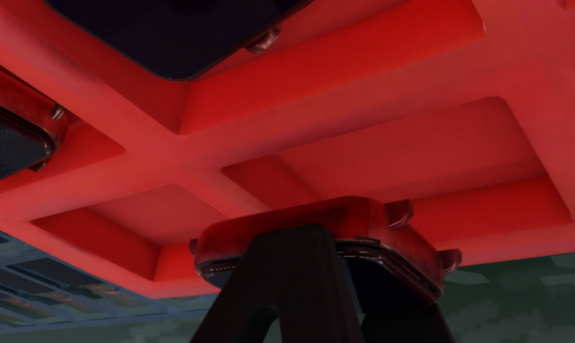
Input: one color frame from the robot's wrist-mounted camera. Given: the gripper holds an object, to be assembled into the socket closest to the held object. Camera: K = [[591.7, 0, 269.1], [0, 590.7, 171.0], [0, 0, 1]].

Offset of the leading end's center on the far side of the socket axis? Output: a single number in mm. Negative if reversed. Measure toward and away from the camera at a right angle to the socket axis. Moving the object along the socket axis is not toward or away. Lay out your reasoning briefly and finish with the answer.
Leading end at (320,232), socket at (396,197)
Gap along the axis ≈ 16.1 mm
Pushed straight in, it lands at (326,165)
Its miss has a component of 27.2 px nearer to the camera
Scale that way ≈ 2.13 px/mm
Offset = 27.2 / 2.13 = 12.8 mm
Answer: -12.8

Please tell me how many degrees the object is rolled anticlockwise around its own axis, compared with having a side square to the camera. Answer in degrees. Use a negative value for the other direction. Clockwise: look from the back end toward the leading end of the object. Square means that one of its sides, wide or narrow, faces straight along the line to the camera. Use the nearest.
34

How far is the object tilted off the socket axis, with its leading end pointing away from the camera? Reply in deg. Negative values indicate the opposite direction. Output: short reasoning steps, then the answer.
If it were straight, the object would be seen about 66° from end-on
It's seen about 66° from end-on
Its back end leans 66 - 66 = 0°
Answer: 0

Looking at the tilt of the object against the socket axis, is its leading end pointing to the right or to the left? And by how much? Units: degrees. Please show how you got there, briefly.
Leading end at (320,232)
10 mm back along its center line: (316,277)
If it were straight, that would be at (316,277)
The difference has a component of 0.3 px to the right
At about 5.01 px/mm, that's 0.3 / 5.01 = 0.1 mm
Its back end leans asin(0.1 / 10) = 1° that way, so its leading end points to the left
Answer: left, 1 degree

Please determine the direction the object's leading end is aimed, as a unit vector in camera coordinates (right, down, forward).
[0.12, -0.86, 0.49]

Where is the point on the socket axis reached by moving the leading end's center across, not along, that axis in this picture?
(394,261)
